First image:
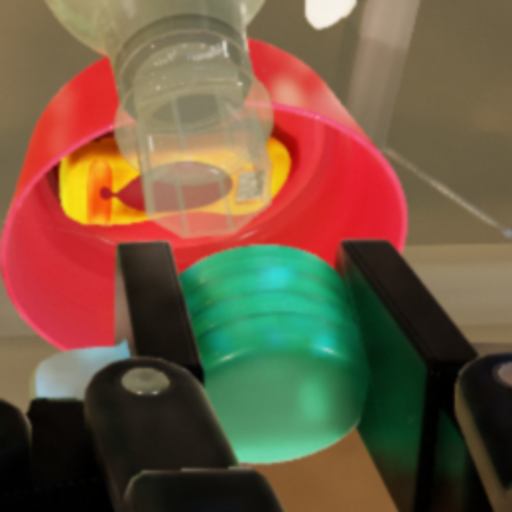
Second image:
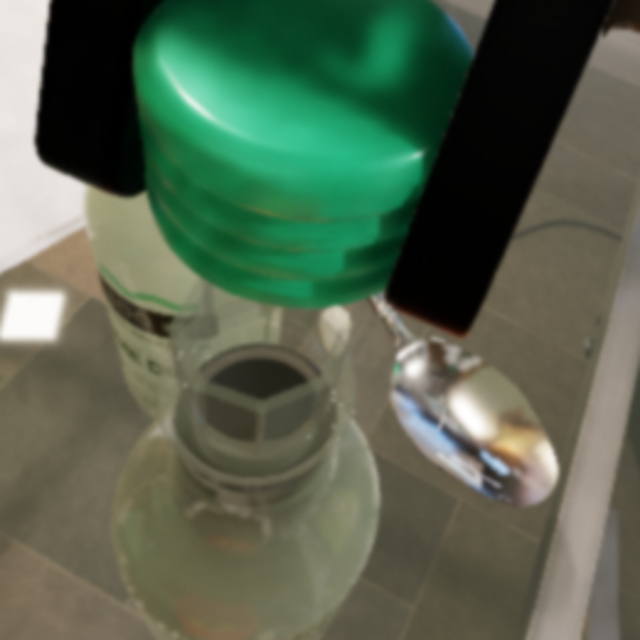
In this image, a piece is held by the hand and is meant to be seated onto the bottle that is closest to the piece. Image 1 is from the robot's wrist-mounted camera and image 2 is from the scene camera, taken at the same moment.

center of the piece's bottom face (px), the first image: [249, 306]
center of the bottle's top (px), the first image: [208, 193]
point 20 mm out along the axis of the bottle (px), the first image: [230, 294]
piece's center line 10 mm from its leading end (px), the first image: [263, 365]
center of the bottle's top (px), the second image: [263, 327]
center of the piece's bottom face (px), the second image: [301, 191]
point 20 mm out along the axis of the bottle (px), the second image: [270, 224]
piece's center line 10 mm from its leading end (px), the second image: [311, 111]
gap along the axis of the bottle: 24.0 mm
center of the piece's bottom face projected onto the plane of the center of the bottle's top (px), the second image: [286, 320]
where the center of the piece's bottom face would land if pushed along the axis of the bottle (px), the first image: [221, 183]
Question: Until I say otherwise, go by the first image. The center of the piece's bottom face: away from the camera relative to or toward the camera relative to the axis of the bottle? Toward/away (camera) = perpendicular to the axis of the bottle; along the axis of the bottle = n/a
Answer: toward
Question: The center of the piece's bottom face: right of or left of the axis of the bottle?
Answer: right
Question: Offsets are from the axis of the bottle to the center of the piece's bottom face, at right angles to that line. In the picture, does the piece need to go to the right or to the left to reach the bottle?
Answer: It needs to go to the left.
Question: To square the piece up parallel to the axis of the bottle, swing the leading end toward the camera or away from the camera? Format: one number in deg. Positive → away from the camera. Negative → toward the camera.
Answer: -1
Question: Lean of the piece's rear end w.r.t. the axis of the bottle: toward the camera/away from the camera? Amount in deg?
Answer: 1° toward
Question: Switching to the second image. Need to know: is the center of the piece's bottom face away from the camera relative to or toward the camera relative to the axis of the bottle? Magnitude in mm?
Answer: 1.1 mm away
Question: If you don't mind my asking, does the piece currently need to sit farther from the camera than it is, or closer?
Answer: closer
